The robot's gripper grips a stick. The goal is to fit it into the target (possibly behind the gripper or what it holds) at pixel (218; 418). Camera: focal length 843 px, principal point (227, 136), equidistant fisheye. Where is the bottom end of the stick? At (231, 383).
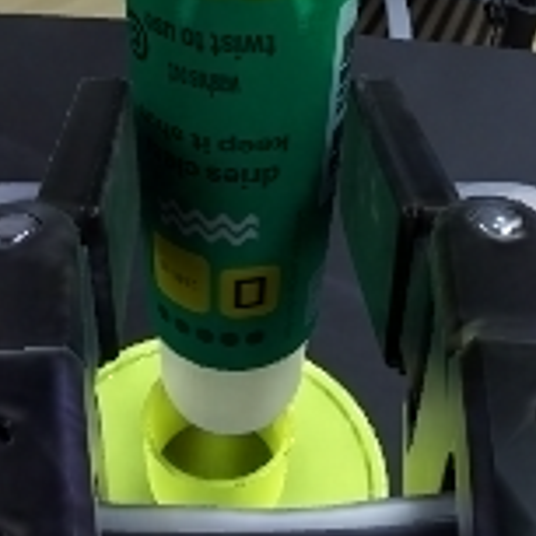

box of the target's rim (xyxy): [148, 360, 287, 481]
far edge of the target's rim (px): (220, 359)
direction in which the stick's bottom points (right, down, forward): [-0.01, 0.78, 0.63]
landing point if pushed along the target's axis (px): (230, 397)
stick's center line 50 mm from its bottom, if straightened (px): (237, 215)

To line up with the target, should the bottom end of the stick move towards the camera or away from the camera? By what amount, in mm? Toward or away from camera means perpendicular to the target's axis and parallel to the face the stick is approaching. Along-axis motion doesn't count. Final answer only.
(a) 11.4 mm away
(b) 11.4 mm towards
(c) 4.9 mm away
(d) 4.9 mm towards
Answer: d

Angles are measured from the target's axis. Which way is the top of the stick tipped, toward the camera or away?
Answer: away
